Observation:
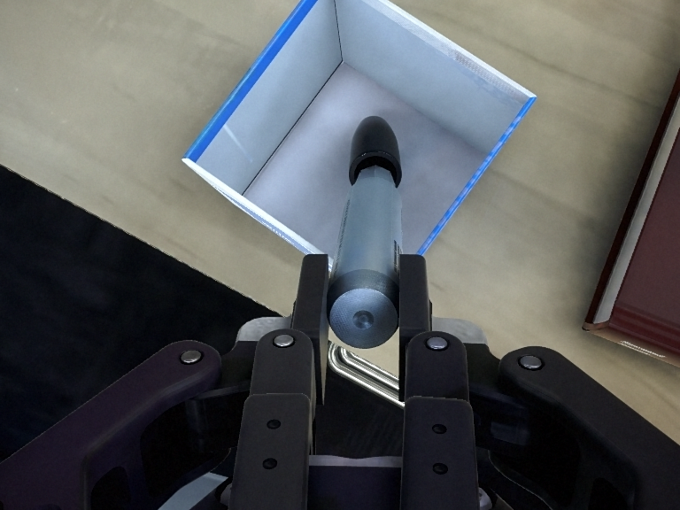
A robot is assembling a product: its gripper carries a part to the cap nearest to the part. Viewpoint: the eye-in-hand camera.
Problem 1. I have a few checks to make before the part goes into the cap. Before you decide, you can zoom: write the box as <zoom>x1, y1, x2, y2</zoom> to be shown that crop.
<zoom>290, 120, 480, 310</zoom>
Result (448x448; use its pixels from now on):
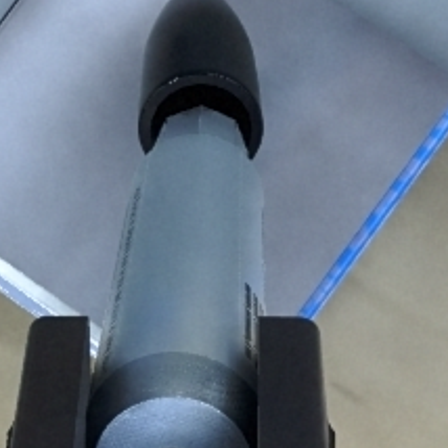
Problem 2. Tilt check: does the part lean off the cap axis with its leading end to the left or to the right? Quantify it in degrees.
2 degrees right
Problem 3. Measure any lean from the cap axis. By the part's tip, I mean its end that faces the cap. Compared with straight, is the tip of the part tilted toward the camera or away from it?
The tip is tilted 10° away from the camera.
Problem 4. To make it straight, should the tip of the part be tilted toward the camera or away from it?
The tip should be tilted 10° toward the camera.
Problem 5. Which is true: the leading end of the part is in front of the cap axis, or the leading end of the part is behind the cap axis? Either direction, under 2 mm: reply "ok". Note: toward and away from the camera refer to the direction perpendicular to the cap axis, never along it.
ok
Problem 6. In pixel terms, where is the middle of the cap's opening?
(200, 130)
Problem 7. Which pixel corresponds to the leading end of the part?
(200, 151)
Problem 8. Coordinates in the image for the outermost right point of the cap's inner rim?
(252, 128)
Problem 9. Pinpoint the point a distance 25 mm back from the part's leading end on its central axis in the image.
(195, 198)
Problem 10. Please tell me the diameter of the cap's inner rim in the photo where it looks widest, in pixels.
102
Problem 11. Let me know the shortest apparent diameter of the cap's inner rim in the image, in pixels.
91
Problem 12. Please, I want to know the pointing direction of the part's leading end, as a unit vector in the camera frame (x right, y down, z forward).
[0.07, -0.39, 0.92]
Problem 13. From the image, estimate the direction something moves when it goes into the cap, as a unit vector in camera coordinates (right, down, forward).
[0.03, -0.53, 0.84]
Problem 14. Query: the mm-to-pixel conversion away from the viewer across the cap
5.1
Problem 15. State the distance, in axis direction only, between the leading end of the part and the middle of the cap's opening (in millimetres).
8
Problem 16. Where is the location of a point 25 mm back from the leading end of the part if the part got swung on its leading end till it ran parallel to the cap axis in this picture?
(202, 222)
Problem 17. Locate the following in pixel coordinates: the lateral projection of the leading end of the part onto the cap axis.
(201, 152)
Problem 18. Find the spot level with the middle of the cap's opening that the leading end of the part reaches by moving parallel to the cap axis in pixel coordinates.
(199, 130)
